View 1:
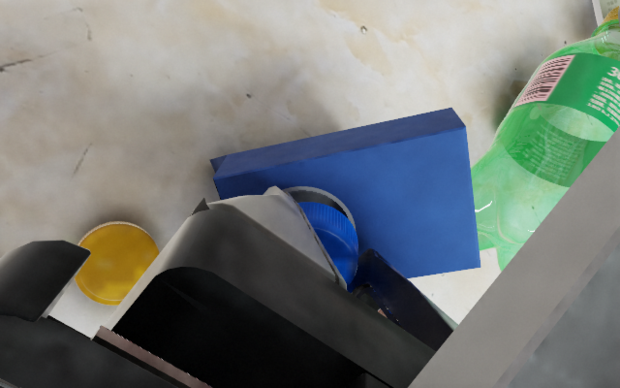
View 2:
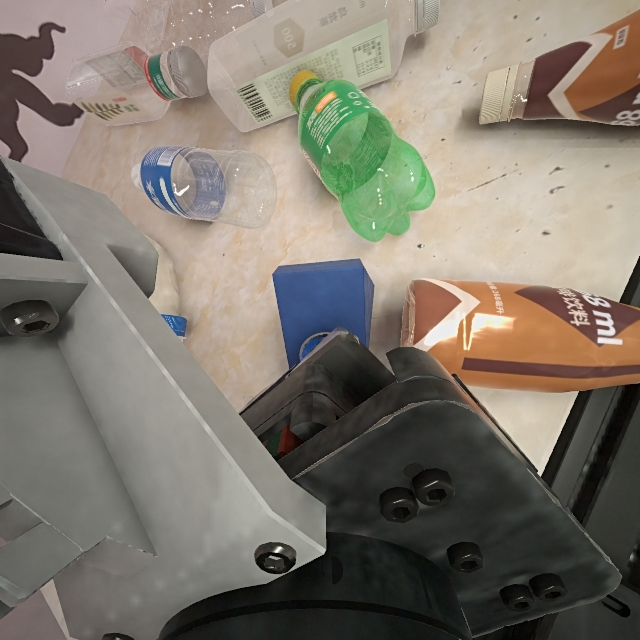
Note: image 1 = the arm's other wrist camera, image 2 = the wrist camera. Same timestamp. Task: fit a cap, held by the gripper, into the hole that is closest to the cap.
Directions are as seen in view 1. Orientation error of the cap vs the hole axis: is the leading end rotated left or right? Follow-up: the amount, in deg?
1 deg left
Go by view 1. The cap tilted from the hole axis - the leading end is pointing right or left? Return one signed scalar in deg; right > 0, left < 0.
-1
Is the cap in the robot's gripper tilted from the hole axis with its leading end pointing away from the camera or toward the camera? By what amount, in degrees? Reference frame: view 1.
1 deg toward
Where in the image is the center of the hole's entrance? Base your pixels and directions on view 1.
(304, 233)
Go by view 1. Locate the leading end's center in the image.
(309, 243)
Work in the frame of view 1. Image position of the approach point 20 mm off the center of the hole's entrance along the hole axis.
(298, 269)
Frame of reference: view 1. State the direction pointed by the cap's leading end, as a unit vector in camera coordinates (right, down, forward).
[0.05, -0.46, 0.89]
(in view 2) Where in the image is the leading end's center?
(326, 359)
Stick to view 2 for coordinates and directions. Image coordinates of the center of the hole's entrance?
(326, 356)
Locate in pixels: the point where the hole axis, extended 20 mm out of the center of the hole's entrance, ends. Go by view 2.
(325, 376)
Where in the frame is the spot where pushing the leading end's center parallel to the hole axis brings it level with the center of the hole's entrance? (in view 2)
(326, 353)
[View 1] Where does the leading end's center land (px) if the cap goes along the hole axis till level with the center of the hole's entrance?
(311, 232)
